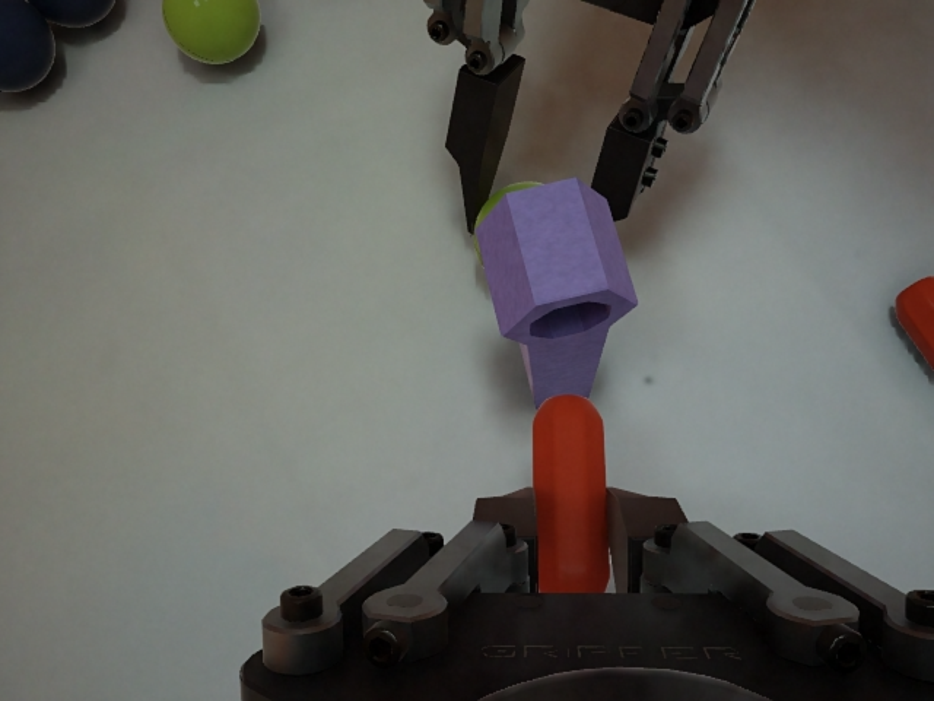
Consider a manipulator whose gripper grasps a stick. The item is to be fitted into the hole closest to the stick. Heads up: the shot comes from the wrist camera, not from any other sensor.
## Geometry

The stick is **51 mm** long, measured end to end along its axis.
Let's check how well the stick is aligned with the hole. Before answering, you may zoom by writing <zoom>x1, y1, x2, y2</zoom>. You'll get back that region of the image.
<zoom>320, 140, 830, 650</zoom>
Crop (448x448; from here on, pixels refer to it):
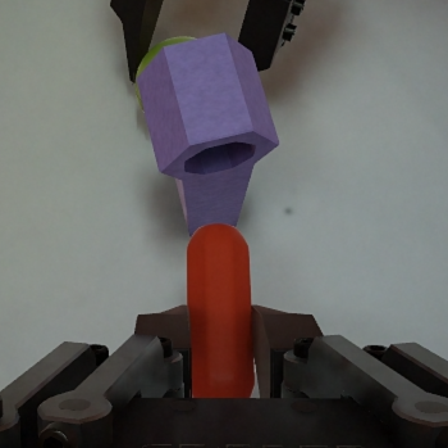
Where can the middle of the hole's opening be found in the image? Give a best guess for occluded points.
(219, 158)
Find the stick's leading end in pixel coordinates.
(216, 231)
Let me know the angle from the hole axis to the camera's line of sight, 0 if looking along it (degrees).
70
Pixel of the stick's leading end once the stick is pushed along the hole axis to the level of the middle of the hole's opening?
(202, 178)
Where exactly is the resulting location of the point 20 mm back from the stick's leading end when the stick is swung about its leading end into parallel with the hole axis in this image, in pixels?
(234, 297)
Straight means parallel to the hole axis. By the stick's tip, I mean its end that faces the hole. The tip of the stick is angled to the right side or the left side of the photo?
It is angled to the right side.
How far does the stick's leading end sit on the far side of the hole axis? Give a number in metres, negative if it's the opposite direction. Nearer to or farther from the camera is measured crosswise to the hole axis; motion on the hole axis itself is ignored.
0.013
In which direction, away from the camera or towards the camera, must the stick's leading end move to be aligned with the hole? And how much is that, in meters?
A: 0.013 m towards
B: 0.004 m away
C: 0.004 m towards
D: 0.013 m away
A
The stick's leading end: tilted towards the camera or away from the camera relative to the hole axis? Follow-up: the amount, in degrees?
8 degrees away
